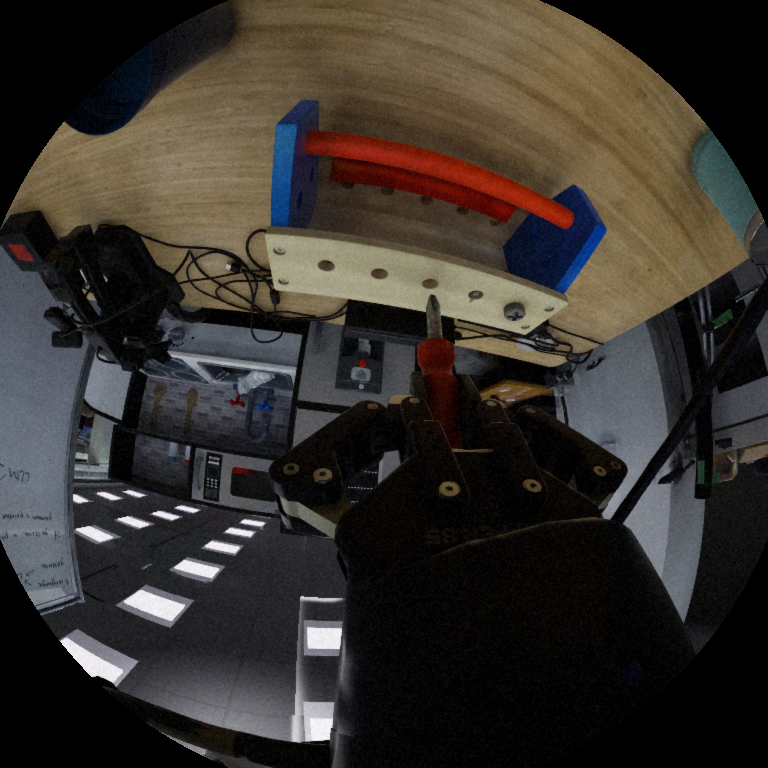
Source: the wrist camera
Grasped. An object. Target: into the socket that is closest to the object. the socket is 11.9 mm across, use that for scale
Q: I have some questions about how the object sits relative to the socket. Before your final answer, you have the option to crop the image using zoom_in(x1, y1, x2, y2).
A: zoom_in(380, 240, 480, 340)
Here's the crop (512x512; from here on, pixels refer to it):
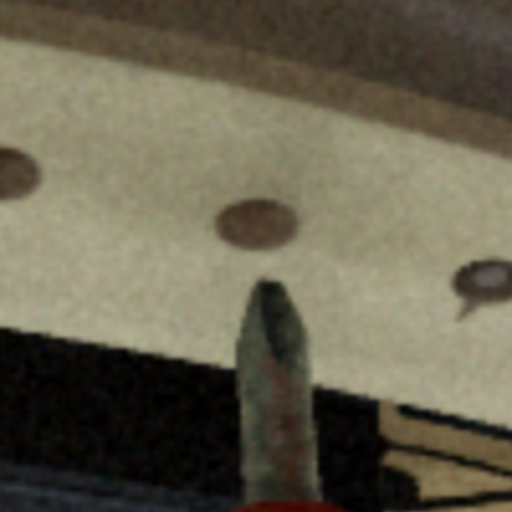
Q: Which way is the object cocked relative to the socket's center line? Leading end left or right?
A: Left
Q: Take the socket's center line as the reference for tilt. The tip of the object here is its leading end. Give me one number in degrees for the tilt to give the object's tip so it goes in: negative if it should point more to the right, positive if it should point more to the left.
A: -2°
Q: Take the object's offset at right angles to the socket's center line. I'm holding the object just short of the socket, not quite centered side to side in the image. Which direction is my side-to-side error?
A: Rightward.
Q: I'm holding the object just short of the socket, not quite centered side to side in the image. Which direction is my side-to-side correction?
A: Leftward.
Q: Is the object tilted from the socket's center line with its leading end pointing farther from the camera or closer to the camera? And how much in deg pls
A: Farther, 13°
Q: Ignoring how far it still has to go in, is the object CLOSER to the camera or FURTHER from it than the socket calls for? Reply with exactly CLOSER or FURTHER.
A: FURTHER
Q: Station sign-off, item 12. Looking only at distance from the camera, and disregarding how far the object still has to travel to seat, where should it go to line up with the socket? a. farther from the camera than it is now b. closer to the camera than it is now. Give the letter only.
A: b
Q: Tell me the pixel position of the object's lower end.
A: x=267, y=287
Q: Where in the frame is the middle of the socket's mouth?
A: x=257, y=226
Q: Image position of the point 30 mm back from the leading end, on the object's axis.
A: x=278, y=432
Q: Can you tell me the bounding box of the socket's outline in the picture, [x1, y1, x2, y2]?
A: [217, 201, 297, 249]
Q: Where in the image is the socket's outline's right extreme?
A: x=297, y=225
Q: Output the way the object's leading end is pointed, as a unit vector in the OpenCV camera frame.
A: [0.06, -0.86, 0.50]
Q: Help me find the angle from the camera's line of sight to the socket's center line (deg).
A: 52°
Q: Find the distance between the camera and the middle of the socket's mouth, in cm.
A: 22.7 cm
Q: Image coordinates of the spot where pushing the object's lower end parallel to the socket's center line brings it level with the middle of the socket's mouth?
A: x=266, y=240
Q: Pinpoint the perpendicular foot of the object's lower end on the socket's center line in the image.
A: x=258, y=273
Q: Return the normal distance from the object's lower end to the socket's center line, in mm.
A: 3.9 mm
